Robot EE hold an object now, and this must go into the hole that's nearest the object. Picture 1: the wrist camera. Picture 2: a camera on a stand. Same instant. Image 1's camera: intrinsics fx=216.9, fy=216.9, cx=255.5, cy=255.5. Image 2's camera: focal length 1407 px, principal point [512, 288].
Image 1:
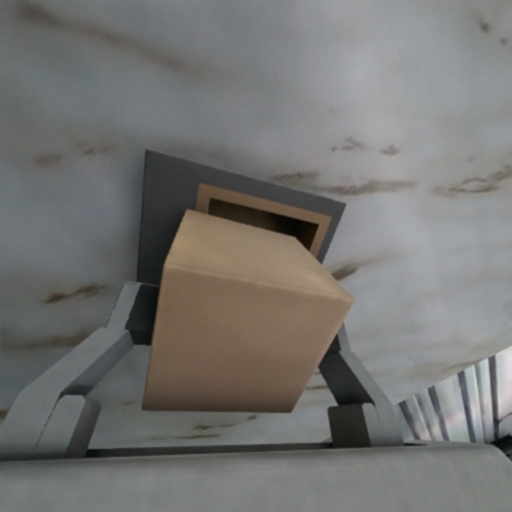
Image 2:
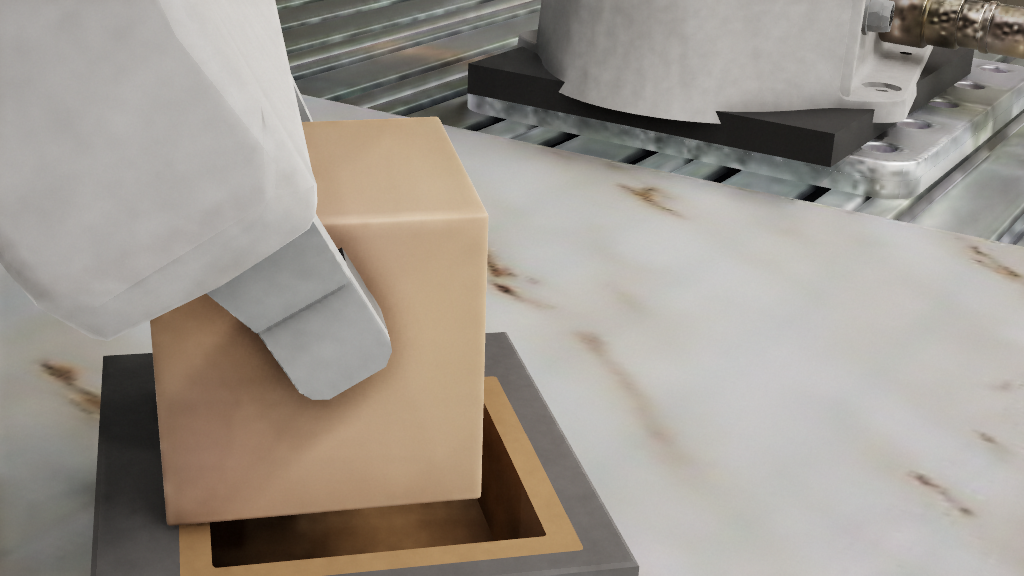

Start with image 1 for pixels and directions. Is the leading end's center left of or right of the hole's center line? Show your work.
Leading end at [230, 271], hole at [253, 262]
Gap along the axis ≈ 1.5 mm
Pushed straight in, it lands at [230, 270]
Its miss has a component of 24.1 px left
Scale that way ≈ 1.7 px/mm
Offset = 24.1 / 1.7 = 14.2 mm
So: Left
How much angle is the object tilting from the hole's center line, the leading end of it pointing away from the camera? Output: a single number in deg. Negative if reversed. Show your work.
Leading end at [230, 271]
50 mm back along its center line: [237, 336]
If it were straight, that would be at [236, 333]
The difference has a component of 3.2 px away from the camera
At about 2.05 px/mm, that's 3.2 / 2.05 = 1.6 mm
Its back end leans asin(1.6 / 50) = 2° that way, so its leading end points toward the camera
So: -2
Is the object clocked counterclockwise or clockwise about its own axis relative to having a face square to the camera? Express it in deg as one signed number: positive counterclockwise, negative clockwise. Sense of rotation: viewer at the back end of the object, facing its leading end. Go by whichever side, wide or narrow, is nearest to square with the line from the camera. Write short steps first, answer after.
Across its leading end, its midline runs from [176, 261] to [278, 281]
Square to the camera, that would run from [177, 278] to [281, 266]
So it's rolled about 20° clockwise
So: -20
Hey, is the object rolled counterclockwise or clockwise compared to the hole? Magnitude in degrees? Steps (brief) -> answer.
Across its leading end, its midline runs from [176, 261] to [278, 281]
Matched to the hole, that would run from [176, 263] to [278, 279]
So it's rolled about 2° clockwise
So: 2° clockwise
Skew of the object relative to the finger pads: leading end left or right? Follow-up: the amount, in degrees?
0°
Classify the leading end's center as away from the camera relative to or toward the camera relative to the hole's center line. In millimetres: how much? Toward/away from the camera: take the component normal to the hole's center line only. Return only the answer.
2.2 mm away
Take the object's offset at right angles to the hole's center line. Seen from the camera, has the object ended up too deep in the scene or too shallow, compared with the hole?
Too deep
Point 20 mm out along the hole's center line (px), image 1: [259, 279]
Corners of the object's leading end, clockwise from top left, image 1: [186, 208], [295, 236], [263, 318], [168, 305]
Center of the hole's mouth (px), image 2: [361, 467]
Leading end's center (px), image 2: [317, 435]
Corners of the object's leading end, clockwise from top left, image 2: [173, 379], [437, 361], [483, 499], [167, 527]
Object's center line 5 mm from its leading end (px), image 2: [316, 414]
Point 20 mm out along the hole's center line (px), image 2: [361, 379]
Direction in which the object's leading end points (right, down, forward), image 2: [-0.02, 0.91, 0.40]
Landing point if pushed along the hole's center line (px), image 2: [317, 441]
